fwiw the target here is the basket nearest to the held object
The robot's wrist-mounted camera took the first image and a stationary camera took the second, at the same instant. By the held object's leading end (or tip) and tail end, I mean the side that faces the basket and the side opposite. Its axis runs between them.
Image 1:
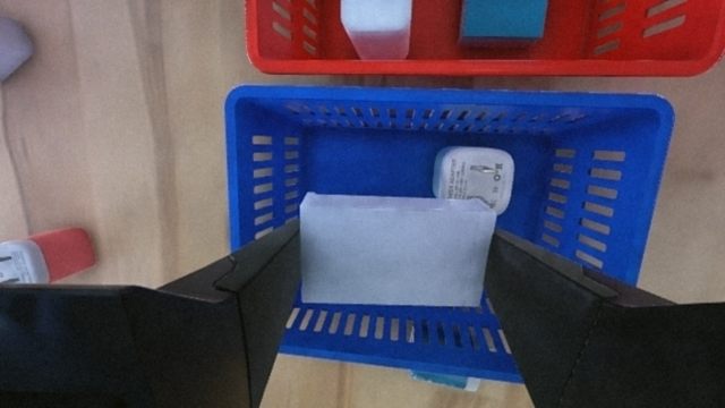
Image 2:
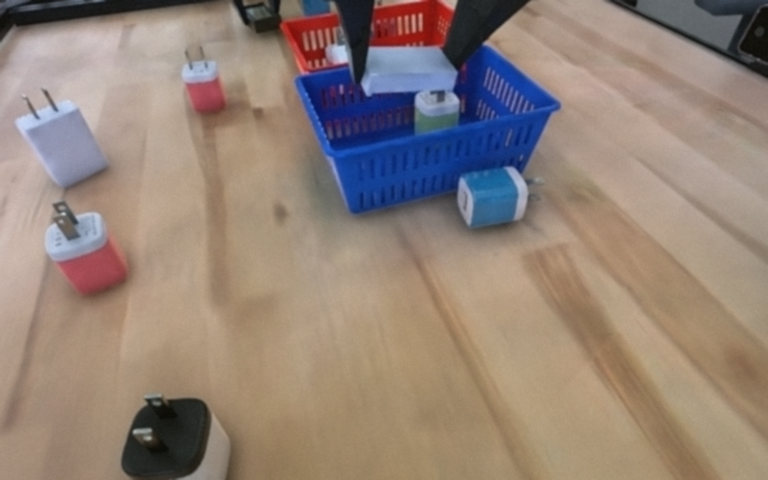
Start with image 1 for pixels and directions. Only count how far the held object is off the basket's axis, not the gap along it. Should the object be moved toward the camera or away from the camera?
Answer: away from the camera
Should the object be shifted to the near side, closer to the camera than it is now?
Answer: No
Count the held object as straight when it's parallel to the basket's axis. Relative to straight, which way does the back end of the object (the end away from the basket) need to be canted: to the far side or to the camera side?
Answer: Camera side
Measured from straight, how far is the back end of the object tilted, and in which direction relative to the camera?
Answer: 8°, away from the camera
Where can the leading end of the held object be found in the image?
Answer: (390, 239)
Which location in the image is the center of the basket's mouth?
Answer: (420, 242)
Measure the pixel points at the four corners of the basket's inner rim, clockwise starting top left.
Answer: (233, 96), (664, 107), (602, 385), (242, 341)
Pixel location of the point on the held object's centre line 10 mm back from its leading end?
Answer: (393, 252)
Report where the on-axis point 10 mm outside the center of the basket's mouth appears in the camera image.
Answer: (422, 252)
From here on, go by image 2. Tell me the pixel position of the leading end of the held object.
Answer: (402, 80)
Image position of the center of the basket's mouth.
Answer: (419, 90)
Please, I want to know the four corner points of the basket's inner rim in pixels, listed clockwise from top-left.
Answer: (298, 77), (483, 44), (557, 104), (332, 152)
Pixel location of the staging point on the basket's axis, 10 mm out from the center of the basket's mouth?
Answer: (419, 75)
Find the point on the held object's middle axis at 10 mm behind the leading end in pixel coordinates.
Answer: (405, 66)
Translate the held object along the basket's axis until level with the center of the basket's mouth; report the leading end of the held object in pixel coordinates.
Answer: (402, 91)
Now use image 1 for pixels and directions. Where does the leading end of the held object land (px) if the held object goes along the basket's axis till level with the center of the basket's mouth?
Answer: (391, 233)
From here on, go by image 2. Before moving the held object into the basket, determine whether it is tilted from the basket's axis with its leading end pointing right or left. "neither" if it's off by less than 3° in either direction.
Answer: Left
